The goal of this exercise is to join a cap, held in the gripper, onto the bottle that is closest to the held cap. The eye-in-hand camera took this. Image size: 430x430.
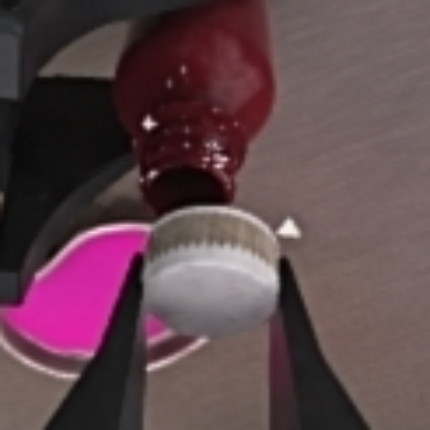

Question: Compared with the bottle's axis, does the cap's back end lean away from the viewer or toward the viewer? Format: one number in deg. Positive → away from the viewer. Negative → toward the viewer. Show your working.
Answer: Leading end at [211, 250]
10 mm back along its center line: [209, 286]
If it were straight, that would be at [210, 284]
The difference has a component of 1.5 px away from the viewer
At about 2.88 px/mm, that's 1.5 / 2.88 = 0.5 mm
Its back end leans asin(0.5 / 10) = 3° that way, so its leading end points toward the viewer
Answer: 3

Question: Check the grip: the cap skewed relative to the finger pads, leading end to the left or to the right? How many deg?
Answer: Right, 1°

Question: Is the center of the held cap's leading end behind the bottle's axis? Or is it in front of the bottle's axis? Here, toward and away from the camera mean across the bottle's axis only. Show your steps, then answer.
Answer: Leading end at [211, 250], bottle at [186, 196]
Gap along the axis ≈ 28.5 mm
Pushed straight on, it lands at [213, 167]
Its miss has a component of 29.6 px toward the viewer
Scale that way ≈ 2.81 px/mm
Offset = 29.6 / 2.81 = 10.5 mm
Answer: In front

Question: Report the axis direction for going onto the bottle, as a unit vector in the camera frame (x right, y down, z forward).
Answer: [-0.02, -0.70, 0.71]

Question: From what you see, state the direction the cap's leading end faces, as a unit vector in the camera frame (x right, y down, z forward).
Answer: [-0.01, -0.74, 0.68]

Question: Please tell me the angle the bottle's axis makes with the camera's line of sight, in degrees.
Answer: 44°

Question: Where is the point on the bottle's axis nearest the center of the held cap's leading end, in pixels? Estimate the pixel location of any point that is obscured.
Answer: [180, 278]

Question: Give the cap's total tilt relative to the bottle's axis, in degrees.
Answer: 3°
